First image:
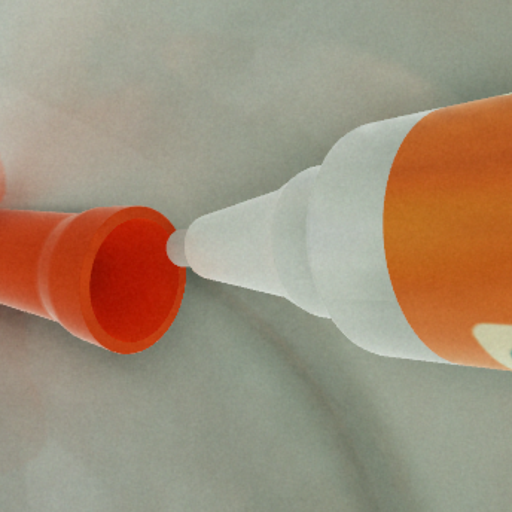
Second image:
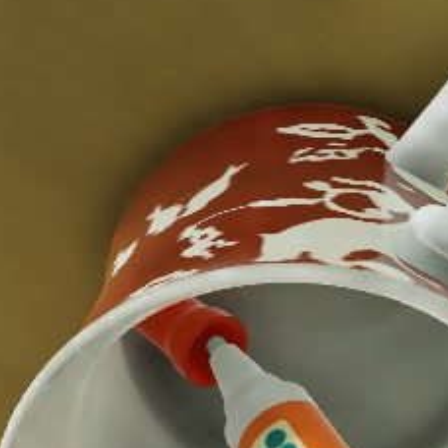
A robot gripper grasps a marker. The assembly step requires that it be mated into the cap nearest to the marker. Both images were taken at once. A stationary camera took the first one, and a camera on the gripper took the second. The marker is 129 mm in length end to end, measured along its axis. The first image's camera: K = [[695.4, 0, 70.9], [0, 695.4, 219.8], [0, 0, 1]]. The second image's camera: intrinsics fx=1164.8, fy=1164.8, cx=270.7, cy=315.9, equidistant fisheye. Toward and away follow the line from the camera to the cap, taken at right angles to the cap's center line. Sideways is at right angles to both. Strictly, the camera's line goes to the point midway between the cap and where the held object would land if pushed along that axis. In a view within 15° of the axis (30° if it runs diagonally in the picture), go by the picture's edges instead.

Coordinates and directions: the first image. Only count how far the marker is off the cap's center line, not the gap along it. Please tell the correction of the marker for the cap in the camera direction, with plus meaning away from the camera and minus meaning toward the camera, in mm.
-2 mm

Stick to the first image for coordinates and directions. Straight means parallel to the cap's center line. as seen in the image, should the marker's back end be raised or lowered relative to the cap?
it should be lowered.

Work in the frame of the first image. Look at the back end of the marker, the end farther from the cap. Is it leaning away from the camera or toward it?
Toward it

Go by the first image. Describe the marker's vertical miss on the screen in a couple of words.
Too far up

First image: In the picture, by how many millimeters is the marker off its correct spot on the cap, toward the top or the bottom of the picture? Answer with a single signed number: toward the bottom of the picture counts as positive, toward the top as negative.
-4 mm
